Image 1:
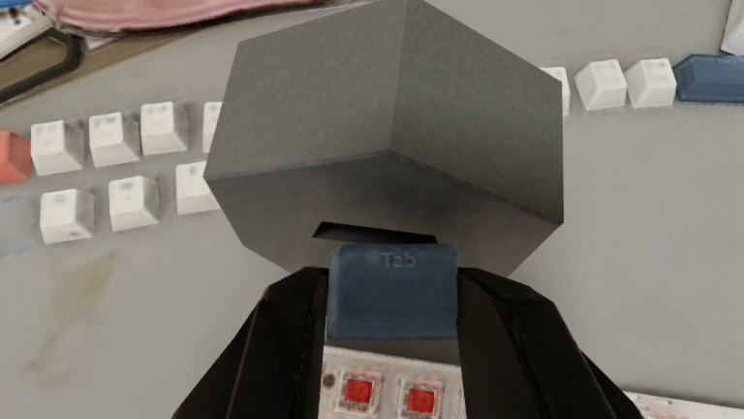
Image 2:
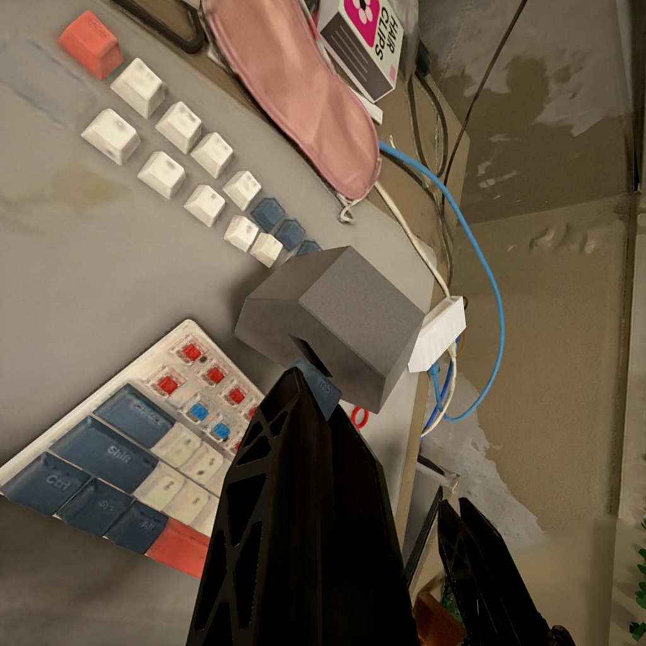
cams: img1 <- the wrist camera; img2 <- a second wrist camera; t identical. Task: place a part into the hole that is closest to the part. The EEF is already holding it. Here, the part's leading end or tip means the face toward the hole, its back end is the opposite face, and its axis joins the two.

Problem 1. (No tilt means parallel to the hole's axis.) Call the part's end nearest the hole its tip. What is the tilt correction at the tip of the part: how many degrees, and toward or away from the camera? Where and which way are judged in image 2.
7.5° away from the camera
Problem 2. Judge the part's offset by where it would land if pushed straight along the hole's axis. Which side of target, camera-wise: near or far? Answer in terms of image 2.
Near.
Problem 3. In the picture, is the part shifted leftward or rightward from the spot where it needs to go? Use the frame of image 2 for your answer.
It's shifted rightward.
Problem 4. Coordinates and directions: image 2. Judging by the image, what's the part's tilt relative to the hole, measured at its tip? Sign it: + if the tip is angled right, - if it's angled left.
-3.9°
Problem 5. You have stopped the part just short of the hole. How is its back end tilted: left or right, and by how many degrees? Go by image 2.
Right, 3.9°
